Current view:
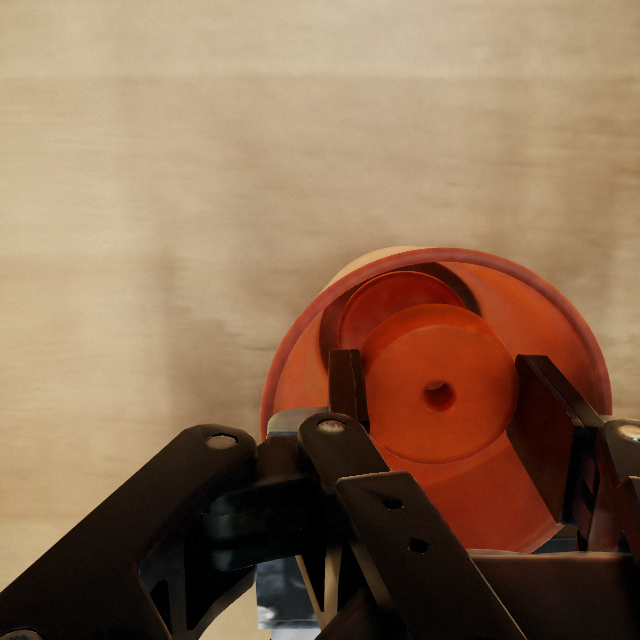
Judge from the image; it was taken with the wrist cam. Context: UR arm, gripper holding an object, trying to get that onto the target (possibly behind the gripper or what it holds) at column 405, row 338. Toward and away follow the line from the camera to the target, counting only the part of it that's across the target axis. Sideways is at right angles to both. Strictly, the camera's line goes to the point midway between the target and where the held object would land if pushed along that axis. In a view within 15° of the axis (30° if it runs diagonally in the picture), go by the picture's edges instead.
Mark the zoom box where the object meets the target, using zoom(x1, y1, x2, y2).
zoom(280, 190, 600, 510)
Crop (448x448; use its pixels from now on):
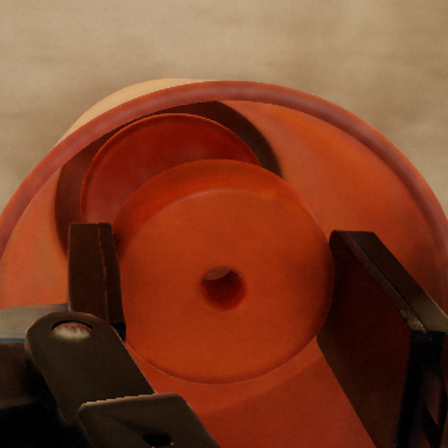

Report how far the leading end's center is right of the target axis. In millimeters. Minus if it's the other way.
2.8

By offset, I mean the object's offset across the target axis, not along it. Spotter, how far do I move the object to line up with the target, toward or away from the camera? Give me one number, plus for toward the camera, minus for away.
+3.3 mm

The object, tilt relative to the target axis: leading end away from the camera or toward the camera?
Toward
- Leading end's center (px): x=211, y=260
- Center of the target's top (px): x=175, y=207
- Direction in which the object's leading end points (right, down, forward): [-0.02, -0.36, 0.93]
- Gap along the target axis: 26.7 mm
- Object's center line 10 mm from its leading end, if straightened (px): x=219, y=279
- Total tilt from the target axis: 8 degrees
